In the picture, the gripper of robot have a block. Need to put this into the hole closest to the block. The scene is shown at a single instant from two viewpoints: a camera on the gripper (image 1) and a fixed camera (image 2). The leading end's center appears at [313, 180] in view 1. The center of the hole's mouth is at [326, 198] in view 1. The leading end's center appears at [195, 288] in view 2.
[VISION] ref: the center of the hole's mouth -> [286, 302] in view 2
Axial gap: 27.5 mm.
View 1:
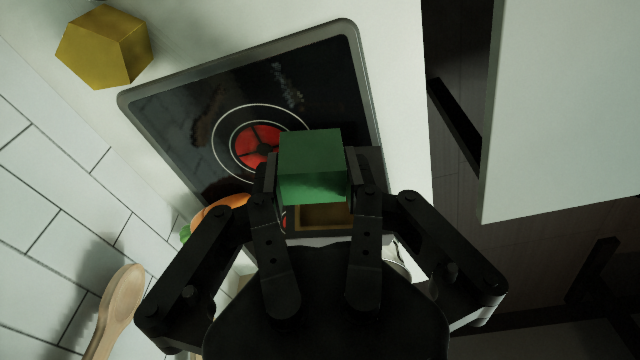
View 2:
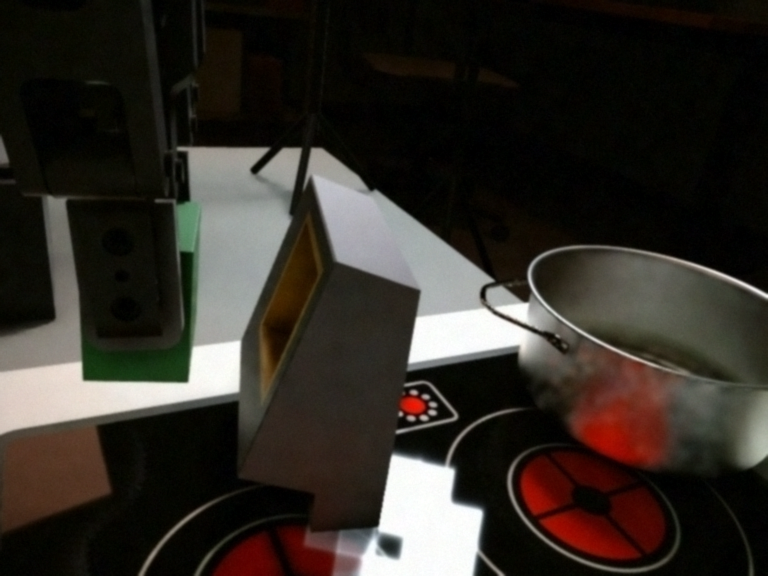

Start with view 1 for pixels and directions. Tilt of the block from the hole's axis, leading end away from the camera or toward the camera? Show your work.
If it were straight, the block would be seen about 29° from end-on
It's seen about 44° from end-on
Its rear end leans 44 - 29 = 15° away from the camera, so its leading end points toward the camera
=> toward

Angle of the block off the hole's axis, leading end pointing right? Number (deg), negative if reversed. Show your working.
Leading end at [313, 180]
20 mm back along its center line: [311, 157]
If it were straight, that would be at [312, 164]
The difference has a component of 0.8 px left
At about 1.71 px/mm, that's 0.8 / 1.71 = 0.5 mm
Its rear end leans asin(0.5 / 20) = 1° that way, so its leading end points right
=> 1

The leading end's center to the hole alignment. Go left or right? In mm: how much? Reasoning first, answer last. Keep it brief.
Leading end at [313, 180], hole at [326, 198]
Gap along the axis ≈ 27.5 mm
Pushed straight in, it lands at [314, 199]
Its miss has a component of 11.9 px left
Scale that way ≈ 1.39 px/mm
Offset = 11.9 / 1.39 = 8.6 mm
=> right, 8.6 mm

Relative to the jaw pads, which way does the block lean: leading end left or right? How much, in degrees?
0°
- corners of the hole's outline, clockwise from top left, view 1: [298, 175], [351, 172], [357, 224], [298, 226]
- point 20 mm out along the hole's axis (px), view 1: [326, 185]
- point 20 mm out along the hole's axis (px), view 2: [222, 283]
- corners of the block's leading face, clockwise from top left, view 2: [201, 202], [196, 316], [188, 383], [193, 251]
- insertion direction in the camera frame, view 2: [0.89, 0.30, 0.34]
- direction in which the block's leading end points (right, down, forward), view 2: [0.97, 0.06, 0.25]
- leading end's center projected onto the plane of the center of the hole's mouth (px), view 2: [288, 316]
